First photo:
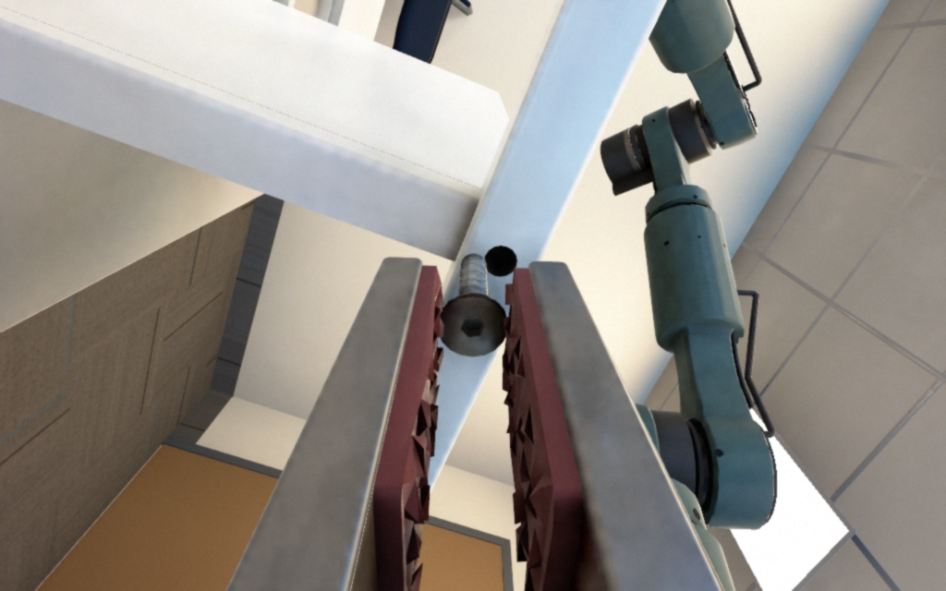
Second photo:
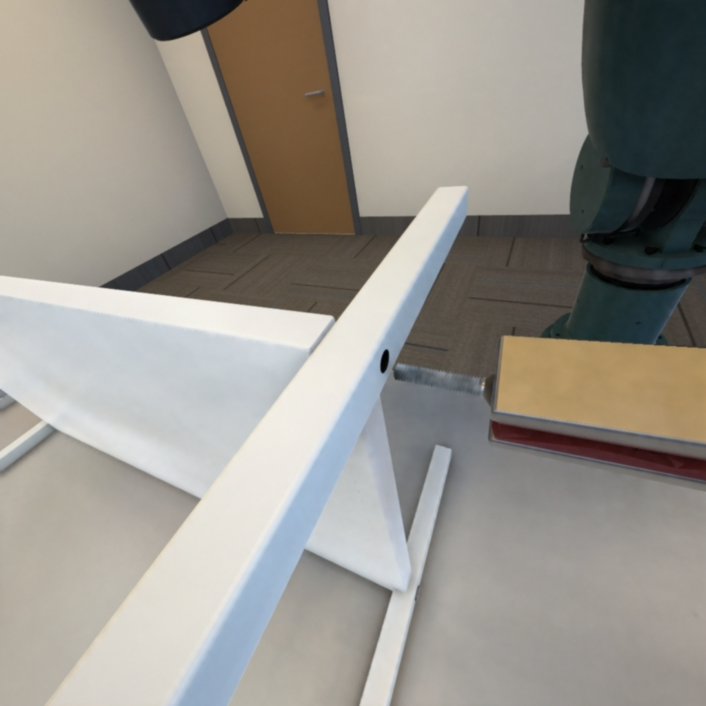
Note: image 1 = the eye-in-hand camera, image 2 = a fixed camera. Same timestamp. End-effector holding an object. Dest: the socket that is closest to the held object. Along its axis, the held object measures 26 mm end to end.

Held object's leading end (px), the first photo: (473, 264)
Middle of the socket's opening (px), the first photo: (500, 261)
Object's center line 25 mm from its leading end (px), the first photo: (472, 324)
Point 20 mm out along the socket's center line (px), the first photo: (503, 306)
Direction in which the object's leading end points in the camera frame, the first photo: [0.01, -0.41, 0.91]
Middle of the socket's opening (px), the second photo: (384, 361)
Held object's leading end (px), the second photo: (395, 371)
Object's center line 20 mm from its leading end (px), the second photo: (473, 385)
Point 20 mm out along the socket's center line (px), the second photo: (465, 375)
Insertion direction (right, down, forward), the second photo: [-0.90, -0.15, 0.41]
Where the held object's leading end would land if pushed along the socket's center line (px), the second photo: (388, 369)
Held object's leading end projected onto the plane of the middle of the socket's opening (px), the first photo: (473, 260)

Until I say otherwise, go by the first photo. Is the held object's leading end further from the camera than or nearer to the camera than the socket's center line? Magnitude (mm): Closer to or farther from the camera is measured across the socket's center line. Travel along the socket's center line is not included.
0 mm

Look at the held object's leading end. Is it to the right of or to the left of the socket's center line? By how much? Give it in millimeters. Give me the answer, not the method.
Left, 5 mm

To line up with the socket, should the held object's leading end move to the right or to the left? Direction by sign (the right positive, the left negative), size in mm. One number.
5

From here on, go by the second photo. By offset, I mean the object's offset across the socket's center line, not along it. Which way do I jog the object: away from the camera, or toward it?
toward
